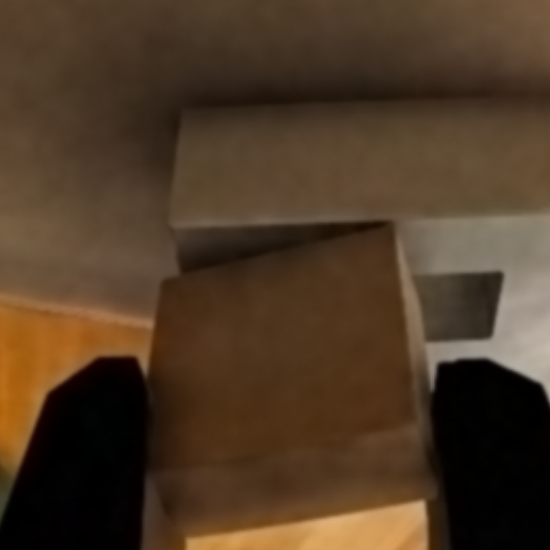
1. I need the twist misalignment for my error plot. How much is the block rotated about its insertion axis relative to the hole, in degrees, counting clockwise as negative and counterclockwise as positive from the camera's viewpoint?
15°
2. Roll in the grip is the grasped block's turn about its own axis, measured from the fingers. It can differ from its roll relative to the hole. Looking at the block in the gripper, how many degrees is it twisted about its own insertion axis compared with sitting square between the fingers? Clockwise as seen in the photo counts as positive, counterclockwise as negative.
-15°
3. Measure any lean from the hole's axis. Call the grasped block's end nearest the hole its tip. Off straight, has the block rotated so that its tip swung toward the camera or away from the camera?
Away from the camera
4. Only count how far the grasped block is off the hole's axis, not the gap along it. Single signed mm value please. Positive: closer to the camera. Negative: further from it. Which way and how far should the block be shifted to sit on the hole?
-7.7
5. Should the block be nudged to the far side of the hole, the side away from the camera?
Yes
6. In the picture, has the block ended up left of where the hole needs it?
Yes
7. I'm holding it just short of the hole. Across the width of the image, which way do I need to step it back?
To the right.
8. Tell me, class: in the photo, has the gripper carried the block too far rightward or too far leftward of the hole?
It has carried it too far leftward.
